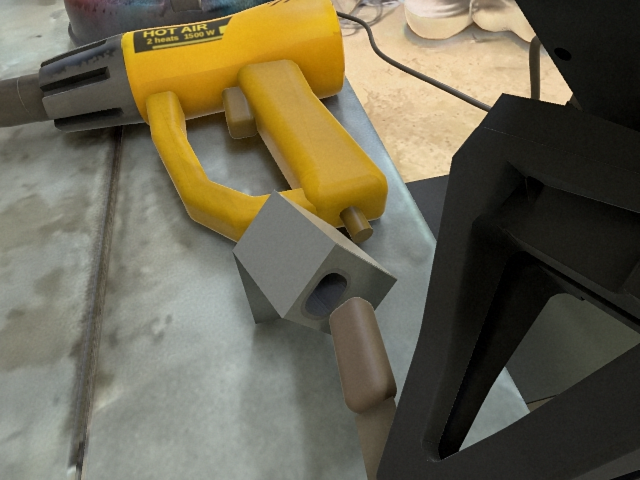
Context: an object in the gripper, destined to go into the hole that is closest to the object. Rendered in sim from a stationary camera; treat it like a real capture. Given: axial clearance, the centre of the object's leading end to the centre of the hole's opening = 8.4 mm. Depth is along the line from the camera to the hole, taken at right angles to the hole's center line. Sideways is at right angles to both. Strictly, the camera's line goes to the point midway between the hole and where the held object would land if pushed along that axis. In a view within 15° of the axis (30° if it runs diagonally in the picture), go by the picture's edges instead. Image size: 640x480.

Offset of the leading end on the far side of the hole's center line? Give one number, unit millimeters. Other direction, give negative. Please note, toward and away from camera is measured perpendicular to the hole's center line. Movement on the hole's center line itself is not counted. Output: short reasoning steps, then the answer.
Leading end at (349, 306), hole at (326, 294)
Gap along the axis ≈ 8.4 mm
Pushed straight in, it lands at (334, 292)
Its miss has a component of 3.9 px away from the camera
Scale that way ≈ 2.06 px/mm
Offset = 3.9 / 2.06 = 1.9 mm
So: 1.9
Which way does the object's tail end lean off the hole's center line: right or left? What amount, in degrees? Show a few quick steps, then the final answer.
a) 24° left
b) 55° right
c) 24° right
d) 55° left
Leading end at (349, 306)
30 mm back along its center line: (370, 396)
If it were straight, that would be at (413, 372)
The difference has a component of 47.4 px left
At about 3.91 px/mm, that's 47.4 / 3.91 = 12.1 mm
Its tail end leans asin(12.1 / 30) = 24° that way, so its leading end points right
So: a
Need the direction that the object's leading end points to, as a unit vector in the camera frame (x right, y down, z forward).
[-0.14, -0.65, 0.75]
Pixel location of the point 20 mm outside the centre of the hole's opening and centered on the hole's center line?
(362, 333)
